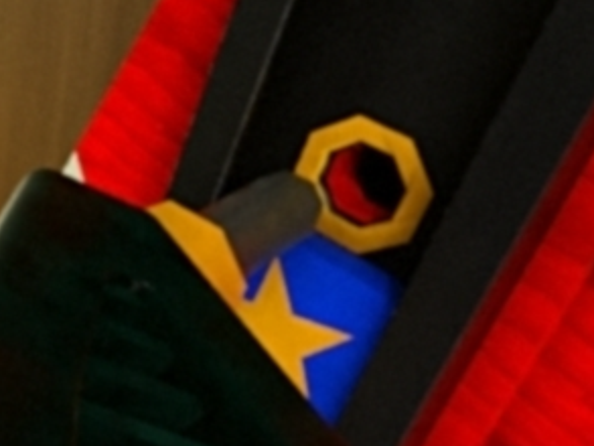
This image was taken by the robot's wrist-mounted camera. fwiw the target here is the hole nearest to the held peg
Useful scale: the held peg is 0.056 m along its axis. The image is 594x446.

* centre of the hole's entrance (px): x=358, y=185
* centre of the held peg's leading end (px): x=296, y=199
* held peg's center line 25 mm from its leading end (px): x=199, y=258
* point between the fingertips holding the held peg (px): x=37, y=260
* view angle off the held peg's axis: 30.6°
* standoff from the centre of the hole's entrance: 9.5 mm
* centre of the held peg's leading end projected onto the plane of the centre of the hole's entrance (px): x=331, y=188
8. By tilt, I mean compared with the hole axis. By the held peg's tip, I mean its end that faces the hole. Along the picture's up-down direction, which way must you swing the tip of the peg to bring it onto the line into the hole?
Downward
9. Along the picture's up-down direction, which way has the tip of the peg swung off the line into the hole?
Upward
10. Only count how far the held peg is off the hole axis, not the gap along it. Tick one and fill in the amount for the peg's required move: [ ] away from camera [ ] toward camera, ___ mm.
Toward camera, 3.9 mm
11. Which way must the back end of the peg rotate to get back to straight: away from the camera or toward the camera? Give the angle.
Away from the camera, 1.7°
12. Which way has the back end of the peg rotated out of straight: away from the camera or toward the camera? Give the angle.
Toward the camera, 1.7°
